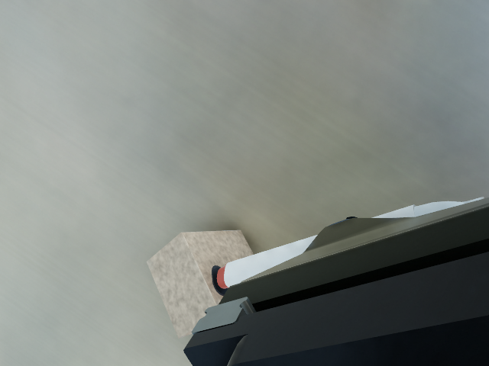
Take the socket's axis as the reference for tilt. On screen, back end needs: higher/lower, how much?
Higher, 14.9°

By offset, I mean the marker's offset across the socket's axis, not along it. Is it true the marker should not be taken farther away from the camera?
No

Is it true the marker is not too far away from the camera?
Yes

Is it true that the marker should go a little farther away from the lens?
Yes

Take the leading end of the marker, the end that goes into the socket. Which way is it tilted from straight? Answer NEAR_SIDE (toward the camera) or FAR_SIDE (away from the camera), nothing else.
FAR_SIDE
